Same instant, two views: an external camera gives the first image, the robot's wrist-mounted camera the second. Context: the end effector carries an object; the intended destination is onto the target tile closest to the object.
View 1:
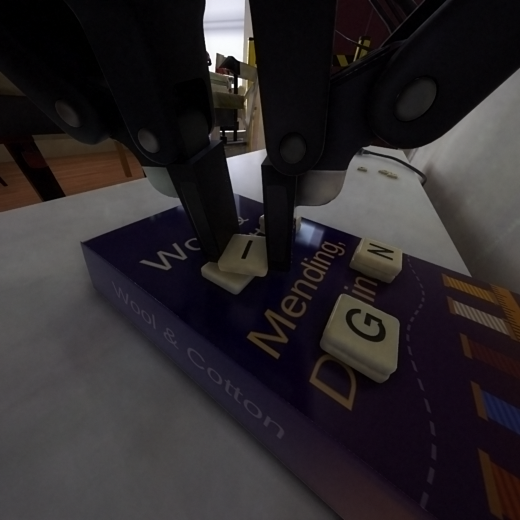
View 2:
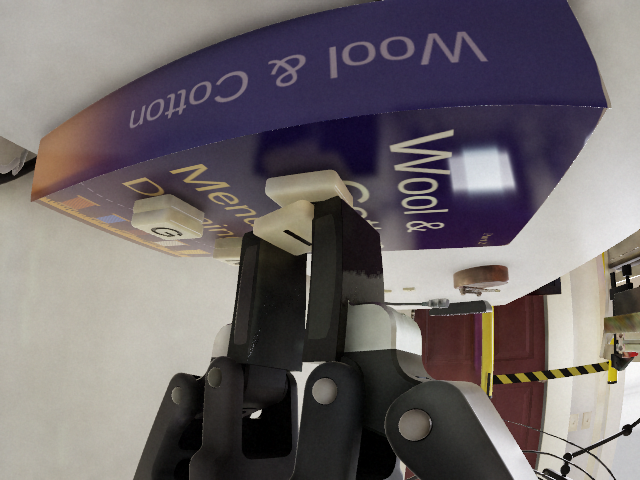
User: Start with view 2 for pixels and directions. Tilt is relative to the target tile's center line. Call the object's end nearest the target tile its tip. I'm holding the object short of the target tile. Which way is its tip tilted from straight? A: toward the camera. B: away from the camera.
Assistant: B
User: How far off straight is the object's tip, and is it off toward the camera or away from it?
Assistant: 11°, away from the camera
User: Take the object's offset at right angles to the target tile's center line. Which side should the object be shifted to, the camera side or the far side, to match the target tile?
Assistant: The camera side, 6.0 mm.
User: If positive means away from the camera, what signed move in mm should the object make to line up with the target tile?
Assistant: -6.0 mm
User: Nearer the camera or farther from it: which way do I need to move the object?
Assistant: Nearer the camera.
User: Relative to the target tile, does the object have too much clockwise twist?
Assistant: No.
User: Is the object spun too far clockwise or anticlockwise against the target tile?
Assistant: anticlockwise
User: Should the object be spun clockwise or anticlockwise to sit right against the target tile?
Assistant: clockwise
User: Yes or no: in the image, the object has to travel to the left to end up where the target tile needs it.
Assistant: No
